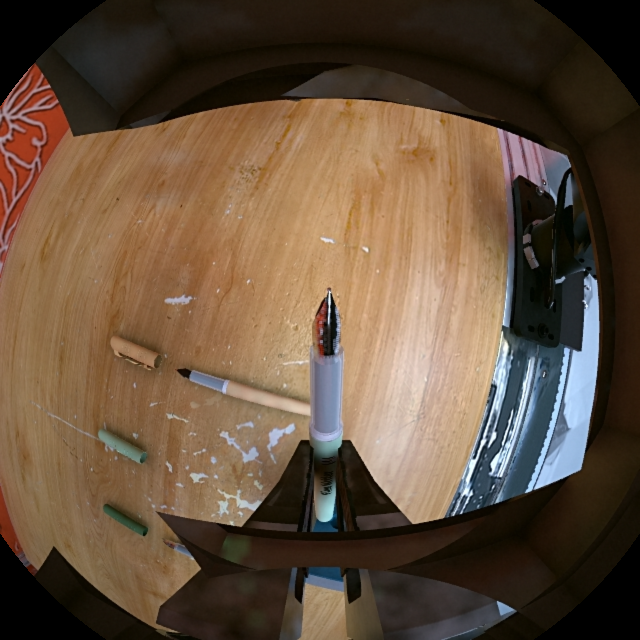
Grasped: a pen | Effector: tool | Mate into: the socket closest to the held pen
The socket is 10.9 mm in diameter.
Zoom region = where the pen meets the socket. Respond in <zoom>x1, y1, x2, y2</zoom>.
<zoom>280, 470, 380, 570</zoom>
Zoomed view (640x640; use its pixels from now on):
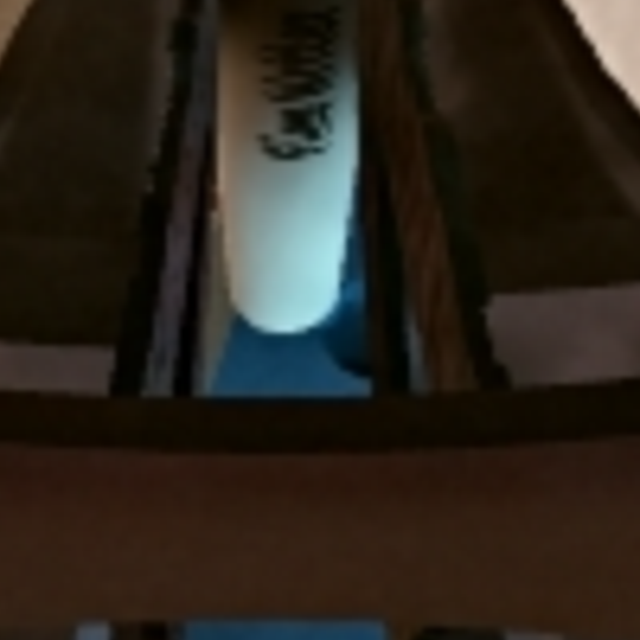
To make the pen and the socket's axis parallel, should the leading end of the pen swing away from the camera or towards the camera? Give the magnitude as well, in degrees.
0 degrees
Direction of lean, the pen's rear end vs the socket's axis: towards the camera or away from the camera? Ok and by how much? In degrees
0 degrees
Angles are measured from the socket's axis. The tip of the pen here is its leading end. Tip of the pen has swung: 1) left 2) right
2
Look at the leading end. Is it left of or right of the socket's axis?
Left
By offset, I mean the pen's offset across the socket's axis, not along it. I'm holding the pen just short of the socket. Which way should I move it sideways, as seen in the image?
Right.
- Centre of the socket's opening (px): x=380, y=328
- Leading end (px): x=283, y=290
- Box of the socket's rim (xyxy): [319, 276, 441, 381]
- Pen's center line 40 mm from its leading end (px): x=287, y=84
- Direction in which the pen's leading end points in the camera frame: [0.01, 0.90, 0.43]
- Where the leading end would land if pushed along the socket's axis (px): x=280, y=307
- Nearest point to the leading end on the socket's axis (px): x=386, y=312
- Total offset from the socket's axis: 0.91 cm
